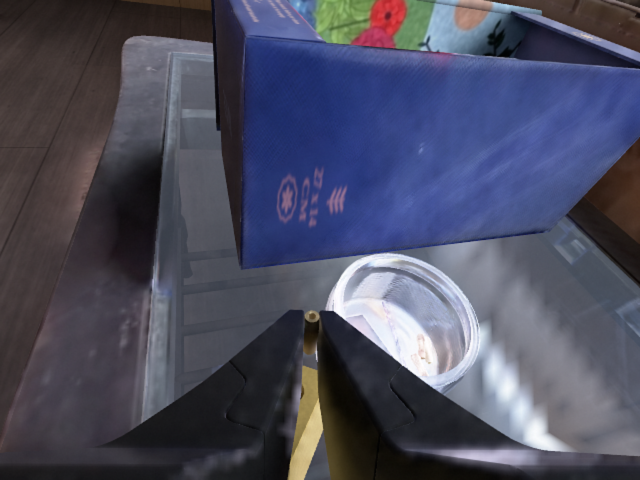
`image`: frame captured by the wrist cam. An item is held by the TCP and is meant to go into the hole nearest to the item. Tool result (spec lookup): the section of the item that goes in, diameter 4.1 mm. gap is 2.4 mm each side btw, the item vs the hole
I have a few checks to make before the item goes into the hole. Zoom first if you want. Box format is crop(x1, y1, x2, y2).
crop(240, 270, 410, 440)
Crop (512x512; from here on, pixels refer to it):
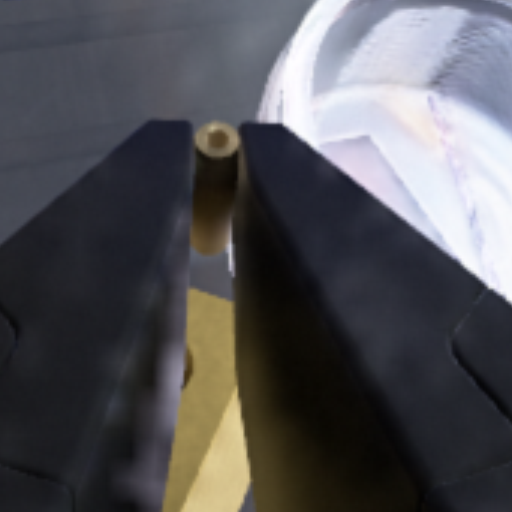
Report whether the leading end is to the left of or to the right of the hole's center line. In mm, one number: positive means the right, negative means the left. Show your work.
Leading end at [208, 238], hole at [150, 364]
Gap along the axis ≈ 17.2 mm
Pushed straight in, it lands at [199, 363]
Its miss has a component of 49.0 px to the right
Scale that way ≈ 9.64 px/mm
Offset = 49.0 / 9.64 = 5.1 mm
Answer: 5.1
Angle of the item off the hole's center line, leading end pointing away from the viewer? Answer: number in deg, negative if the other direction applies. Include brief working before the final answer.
If it were straight, the item would be seen about 45° from end-on
It's seen about 32° from end-on
Its rear end leans 45 - 32 = 13° toward the viewer, so its leading end points away from the viewer
Answer: 13
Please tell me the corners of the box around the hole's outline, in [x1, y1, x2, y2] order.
[106, 328, 193, 402]
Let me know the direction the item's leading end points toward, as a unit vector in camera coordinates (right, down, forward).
[-0.07, 0.77, 0.64]
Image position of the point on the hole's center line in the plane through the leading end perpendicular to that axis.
[155, 239]
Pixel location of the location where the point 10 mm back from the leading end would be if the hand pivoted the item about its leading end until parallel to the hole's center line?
[215, 157]
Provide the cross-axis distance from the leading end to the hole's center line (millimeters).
5.1
